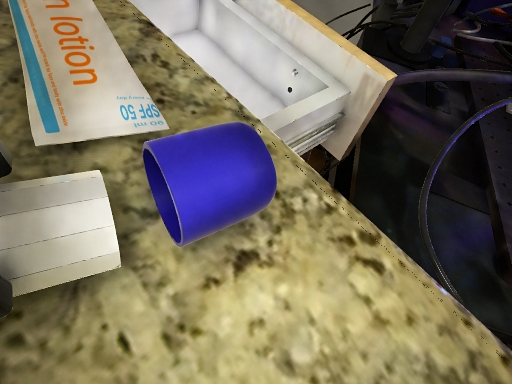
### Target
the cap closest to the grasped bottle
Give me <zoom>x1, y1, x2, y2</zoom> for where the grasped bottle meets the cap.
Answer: <zoom>10, 40, 280, 310</zoom>
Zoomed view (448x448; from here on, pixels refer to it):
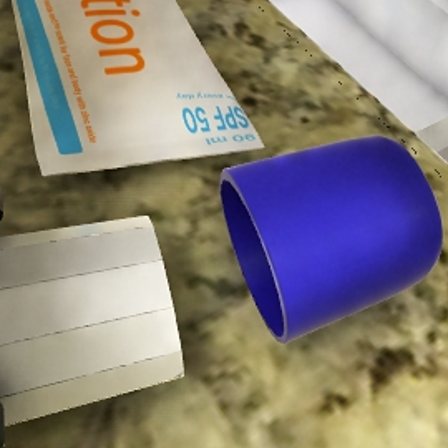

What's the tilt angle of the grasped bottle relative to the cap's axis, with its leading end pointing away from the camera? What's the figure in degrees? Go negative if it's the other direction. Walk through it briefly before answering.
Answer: Leading end at (165, 297)
20 mm back along its center line: (46, 323)
If it were straight, that would be at (51, 336)
The difference has a component of 0.9 px closer to the camera
At about 1.01 px/mm, that's 0.9 / 1.01 = 0.9 mm
Its rear end leans asin(0.9 / 20) = 3° that way, so its leading end points farther from the camera
Final answer: 3

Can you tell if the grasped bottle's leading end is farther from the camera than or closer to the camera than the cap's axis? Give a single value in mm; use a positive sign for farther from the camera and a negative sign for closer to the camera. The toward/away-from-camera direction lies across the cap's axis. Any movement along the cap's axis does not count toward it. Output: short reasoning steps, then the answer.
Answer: Leading end at (165, 297), cap at (251, 259)
Gap along the axis ≈ 17.6 mm
Pushed straight in, it lands at (252, 268)
Its miss has a component of 2.4 px farther from the camera
Scale that way ≈ 0.8 px/mm
Offset = 2.4 / 0.8 = 3.0 mm
Final answer: 3.0

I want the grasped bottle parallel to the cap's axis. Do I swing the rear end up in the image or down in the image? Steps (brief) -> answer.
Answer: Leading end at (165, 297)
20 mm back along its center line: (46, 323)
If it were straight, that would be at (51, 336)
The difference has a component of 13.5 px up in the image
At about 5.55 px/mm, that's 13.5 / 5.55 = 2.4 mm
Its rear end leans asin(2.4 / 20) = 7° that way, so its leading end points down in the image
Final answer: down
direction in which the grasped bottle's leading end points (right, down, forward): [0.87, -0.20, 0.46]
